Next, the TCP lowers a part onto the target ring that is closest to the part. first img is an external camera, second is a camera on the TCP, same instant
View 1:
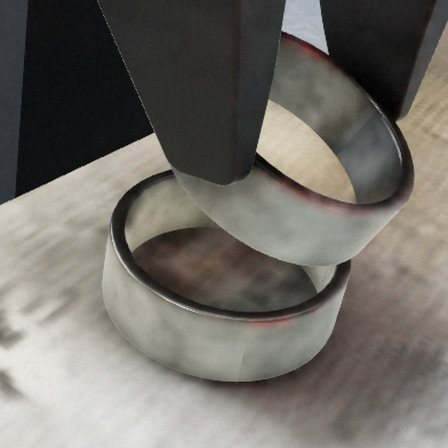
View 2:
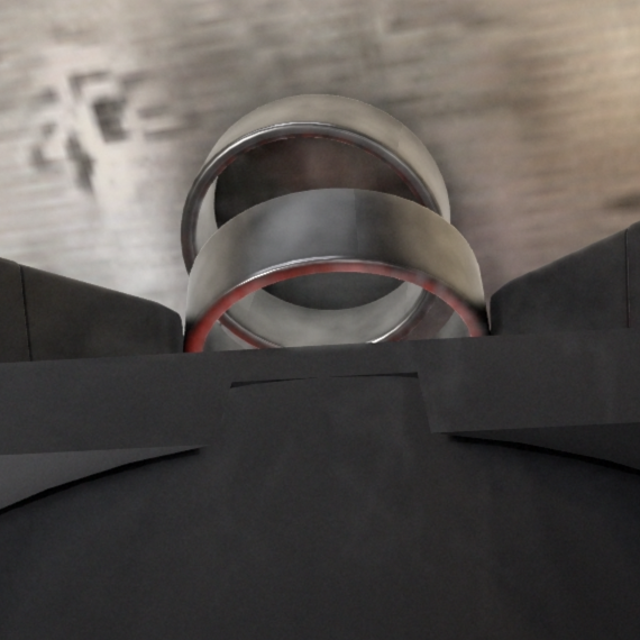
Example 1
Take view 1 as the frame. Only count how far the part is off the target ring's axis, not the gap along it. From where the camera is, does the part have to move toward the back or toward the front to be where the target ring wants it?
front
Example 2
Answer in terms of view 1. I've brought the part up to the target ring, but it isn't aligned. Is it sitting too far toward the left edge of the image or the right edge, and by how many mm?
The right edge, 3 mm
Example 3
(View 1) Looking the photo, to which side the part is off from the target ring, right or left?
Right
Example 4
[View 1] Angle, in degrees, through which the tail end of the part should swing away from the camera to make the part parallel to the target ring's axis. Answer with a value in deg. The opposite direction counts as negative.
+5
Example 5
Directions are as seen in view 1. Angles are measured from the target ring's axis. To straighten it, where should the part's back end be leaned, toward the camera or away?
It should be leaned away from the camera.
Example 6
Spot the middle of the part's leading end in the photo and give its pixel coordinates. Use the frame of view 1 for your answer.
(268, 164)
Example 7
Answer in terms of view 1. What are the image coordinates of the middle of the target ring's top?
(233, 233)
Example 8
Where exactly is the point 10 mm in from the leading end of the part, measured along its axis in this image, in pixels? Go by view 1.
(303, 120)
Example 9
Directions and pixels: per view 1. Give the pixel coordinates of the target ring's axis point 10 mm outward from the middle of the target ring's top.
(244, 181)
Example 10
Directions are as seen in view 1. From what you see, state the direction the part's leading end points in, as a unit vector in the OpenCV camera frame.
[-0.52, 0.68, 0.51]
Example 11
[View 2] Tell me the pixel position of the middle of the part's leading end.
(334, 291)
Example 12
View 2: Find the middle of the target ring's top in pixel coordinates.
(311, 249)
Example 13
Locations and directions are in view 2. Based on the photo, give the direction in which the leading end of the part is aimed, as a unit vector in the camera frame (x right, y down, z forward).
[-0.01, -0.68, 0.73]
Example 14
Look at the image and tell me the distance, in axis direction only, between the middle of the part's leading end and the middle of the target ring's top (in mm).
11 mm
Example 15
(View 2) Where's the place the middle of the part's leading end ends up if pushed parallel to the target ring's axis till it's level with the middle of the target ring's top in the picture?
(343, 252)
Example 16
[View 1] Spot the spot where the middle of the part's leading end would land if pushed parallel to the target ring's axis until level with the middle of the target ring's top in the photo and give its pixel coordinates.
(254, 224)
